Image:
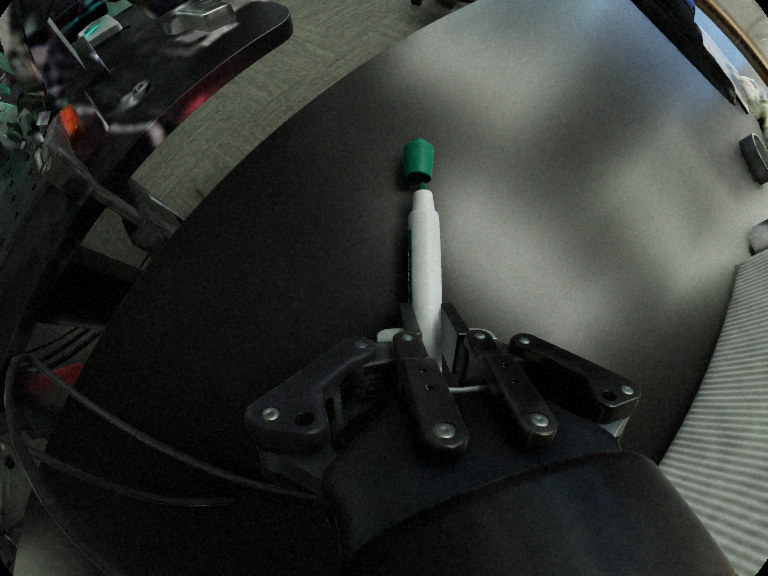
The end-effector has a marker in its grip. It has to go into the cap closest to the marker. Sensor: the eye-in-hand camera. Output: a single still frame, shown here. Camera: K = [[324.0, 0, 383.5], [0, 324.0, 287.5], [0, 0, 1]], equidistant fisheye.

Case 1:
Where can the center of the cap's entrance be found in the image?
(417, 178)
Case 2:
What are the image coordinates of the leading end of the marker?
(422, 183)
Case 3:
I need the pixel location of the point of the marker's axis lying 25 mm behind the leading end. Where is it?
(423, 221)
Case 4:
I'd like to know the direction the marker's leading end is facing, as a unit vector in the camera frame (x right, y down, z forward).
[0.02, -0.98, 0.20]
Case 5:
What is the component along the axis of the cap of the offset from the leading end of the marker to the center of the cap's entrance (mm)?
3.3
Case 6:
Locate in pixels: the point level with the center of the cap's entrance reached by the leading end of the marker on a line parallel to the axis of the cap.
(422, 178)
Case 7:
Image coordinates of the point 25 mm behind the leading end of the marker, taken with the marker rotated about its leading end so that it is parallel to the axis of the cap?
(419, 221)
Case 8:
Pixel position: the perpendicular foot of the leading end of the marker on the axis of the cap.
(417, 183)
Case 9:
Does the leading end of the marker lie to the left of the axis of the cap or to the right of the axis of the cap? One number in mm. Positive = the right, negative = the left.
3.2
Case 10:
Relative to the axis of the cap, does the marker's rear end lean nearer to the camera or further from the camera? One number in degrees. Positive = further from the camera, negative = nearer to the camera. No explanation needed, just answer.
0
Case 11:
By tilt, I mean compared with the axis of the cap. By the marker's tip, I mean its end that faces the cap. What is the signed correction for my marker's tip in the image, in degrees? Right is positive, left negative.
5°
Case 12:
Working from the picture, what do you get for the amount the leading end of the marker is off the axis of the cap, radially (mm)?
3.2
